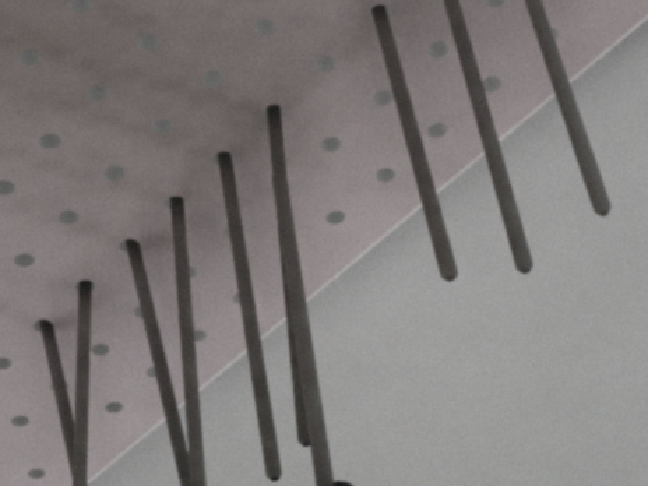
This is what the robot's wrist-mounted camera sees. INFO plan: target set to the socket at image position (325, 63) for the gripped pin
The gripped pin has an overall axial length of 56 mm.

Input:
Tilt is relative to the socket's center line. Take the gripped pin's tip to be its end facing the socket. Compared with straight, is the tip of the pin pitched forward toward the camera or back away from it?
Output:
The tip is pitched back away from the camera.

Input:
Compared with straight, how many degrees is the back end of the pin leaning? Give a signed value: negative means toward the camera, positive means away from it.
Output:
-3°

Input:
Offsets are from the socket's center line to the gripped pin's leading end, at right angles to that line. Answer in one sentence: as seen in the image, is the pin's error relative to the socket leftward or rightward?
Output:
Its error is leftward.

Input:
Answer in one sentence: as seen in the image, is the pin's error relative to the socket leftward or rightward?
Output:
Its error is leftward.

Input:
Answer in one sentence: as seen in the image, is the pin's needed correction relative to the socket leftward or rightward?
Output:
Its needed correction is rightward.

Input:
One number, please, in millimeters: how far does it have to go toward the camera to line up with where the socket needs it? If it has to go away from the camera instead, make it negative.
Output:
-1.8 mm
